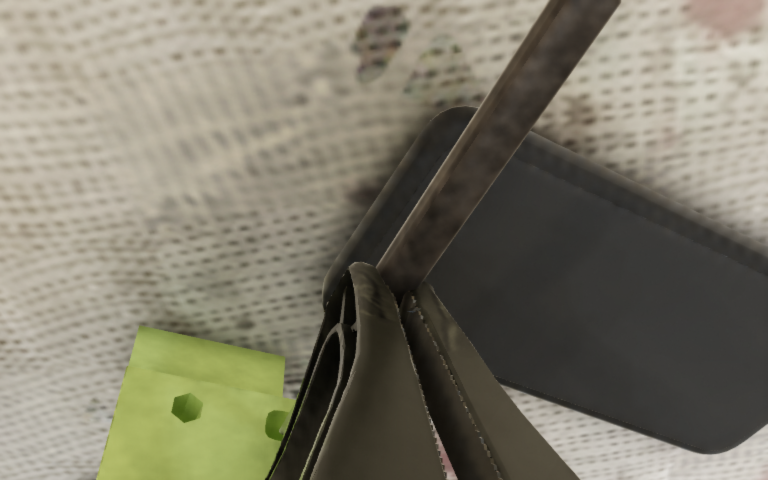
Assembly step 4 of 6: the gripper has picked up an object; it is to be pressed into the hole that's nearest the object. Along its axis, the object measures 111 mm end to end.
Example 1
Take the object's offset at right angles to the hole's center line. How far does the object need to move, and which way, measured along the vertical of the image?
3 mm toward the top

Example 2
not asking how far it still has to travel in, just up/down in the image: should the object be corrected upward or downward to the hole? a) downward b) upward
b

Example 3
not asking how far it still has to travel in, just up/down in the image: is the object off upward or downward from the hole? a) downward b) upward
a

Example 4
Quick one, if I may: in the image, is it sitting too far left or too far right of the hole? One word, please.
right

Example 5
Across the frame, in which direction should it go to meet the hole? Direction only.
left

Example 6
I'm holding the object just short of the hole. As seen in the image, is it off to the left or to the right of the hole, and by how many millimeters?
To the right, 1 mm

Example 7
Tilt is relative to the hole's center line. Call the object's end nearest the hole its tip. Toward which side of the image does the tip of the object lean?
Left

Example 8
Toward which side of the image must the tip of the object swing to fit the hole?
Right

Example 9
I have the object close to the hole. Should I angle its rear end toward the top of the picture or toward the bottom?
Bottom
